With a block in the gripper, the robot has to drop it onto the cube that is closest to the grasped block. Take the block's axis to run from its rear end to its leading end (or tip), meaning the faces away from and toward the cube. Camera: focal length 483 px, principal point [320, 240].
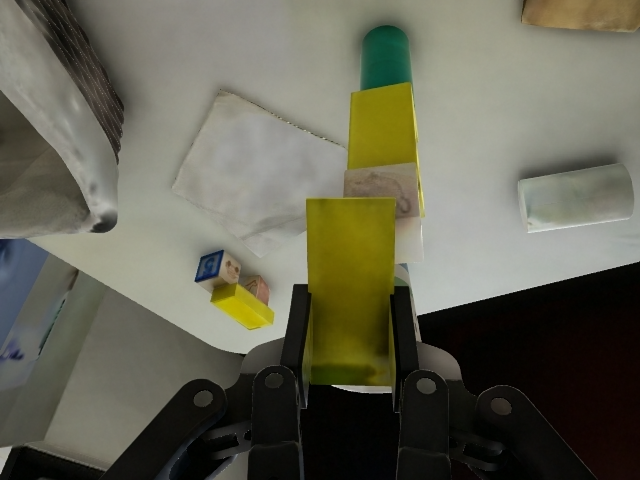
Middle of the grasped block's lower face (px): [351, 267]
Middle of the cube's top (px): [384, 243]
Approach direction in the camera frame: [0.07, -0.79, 0.61]
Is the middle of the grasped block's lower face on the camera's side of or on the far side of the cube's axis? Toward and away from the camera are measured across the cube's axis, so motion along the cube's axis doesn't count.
Camera's side
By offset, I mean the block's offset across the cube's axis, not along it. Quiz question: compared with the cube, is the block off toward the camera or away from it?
Toward it
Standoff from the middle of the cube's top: 12.7 mm
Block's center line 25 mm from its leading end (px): [350, 318]
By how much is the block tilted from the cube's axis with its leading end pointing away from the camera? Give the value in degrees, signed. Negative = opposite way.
14
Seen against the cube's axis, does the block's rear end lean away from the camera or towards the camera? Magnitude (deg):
Towards, 14°
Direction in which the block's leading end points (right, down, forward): [0.07, -0.61, 0.79]
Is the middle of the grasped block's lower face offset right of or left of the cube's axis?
Left
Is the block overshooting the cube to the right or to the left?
left
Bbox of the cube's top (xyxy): [339, 215, 425, 268]
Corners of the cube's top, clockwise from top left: [339, 223], [420, 215], [425, 262], [353, 268]
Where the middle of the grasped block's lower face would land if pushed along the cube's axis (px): [352, 239]
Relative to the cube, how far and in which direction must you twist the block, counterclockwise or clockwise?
Twist it 9° counterclockwise.
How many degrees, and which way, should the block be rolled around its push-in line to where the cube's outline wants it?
9° counterclockwise.
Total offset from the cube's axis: 12.4 mm
